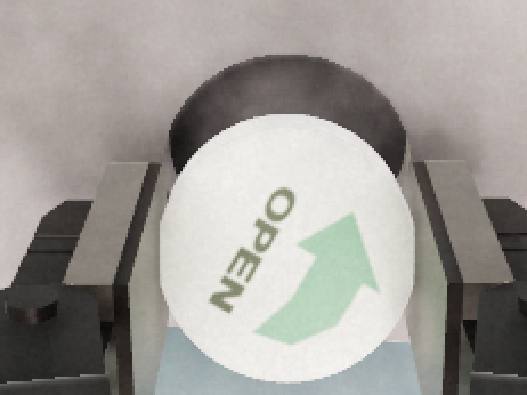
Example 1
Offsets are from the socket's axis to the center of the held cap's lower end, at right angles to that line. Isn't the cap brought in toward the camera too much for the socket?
No
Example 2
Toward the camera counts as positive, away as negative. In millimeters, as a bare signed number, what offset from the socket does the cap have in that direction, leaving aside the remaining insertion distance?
-6.2
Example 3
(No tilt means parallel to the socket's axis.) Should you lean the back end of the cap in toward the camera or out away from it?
away
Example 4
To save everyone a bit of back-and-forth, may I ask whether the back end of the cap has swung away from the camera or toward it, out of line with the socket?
Toward
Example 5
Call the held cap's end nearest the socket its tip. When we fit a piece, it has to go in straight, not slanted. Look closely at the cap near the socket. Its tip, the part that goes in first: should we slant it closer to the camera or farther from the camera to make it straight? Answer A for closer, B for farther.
A
